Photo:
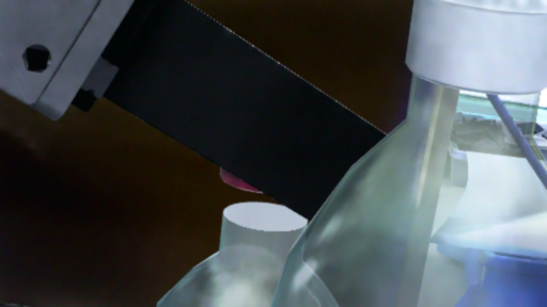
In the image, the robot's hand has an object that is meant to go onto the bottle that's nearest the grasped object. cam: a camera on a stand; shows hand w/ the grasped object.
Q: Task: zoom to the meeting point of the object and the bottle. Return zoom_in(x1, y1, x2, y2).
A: zoom_in(180, 120, 360, 300)
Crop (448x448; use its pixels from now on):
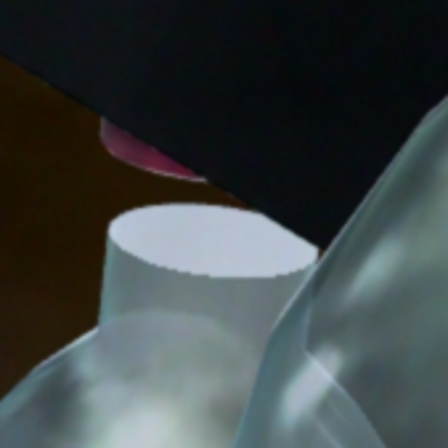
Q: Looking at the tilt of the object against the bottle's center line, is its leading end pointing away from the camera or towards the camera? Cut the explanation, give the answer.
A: towards
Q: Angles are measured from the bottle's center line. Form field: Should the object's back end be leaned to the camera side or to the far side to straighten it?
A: The back end should be leaned 4.0° to the camera side.
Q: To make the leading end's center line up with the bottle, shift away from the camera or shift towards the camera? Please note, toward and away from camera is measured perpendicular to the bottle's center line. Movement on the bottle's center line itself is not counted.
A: towards
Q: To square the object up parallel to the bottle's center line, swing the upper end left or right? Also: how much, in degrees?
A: right, 0.8°
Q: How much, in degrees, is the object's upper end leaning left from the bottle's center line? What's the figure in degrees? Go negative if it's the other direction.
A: 0.8
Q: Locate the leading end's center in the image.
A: (218, 155)
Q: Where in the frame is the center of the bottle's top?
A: (213, 239)
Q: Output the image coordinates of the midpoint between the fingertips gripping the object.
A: (352, 106)
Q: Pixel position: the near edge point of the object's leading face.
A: (215, 185)
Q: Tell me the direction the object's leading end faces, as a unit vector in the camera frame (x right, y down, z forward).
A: [-0.10, 0.97, 0.22]
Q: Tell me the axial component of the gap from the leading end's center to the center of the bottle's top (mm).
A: 7.1 mm
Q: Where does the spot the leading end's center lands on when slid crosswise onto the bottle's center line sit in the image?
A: (221, 175)
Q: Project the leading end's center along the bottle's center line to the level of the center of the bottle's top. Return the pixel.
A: (211, 219)
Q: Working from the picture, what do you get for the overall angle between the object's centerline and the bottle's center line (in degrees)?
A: 4.1°
